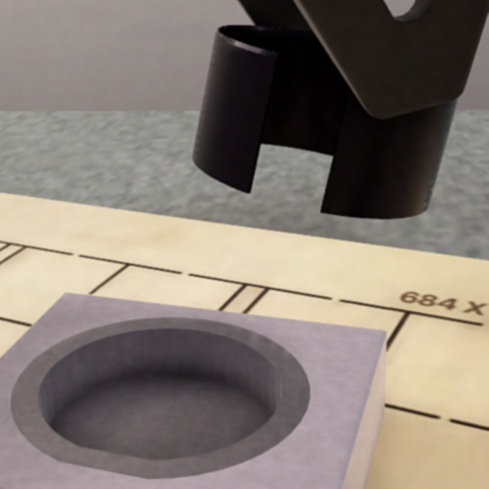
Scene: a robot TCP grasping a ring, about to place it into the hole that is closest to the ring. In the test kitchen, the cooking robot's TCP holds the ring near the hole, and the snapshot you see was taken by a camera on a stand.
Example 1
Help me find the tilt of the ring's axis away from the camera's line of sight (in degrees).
76
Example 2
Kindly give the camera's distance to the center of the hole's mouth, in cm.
18.4 cm
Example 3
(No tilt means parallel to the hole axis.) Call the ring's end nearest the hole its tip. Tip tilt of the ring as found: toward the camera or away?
As found, the tip is tilted 3° toward the camera.
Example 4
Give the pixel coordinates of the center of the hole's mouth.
x=158, y=386
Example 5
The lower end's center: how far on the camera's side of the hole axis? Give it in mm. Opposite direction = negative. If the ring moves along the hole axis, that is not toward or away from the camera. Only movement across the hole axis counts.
-11
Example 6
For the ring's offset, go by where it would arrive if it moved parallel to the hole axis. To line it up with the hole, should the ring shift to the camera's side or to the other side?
the camera's side
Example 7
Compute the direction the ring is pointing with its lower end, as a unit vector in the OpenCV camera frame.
[-0.15, 0.94, 0.31]
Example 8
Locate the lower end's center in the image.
x=308, y=176
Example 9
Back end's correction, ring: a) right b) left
b
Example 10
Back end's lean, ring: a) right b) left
a
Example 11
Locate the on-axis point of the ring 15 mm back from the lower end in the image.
x=326, y=97
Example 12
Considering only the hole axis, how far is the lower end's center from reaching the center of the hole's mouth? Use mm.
38 mm
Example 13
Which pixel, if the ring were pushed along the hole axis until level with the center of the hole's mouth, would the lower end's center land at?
x=308, y=355
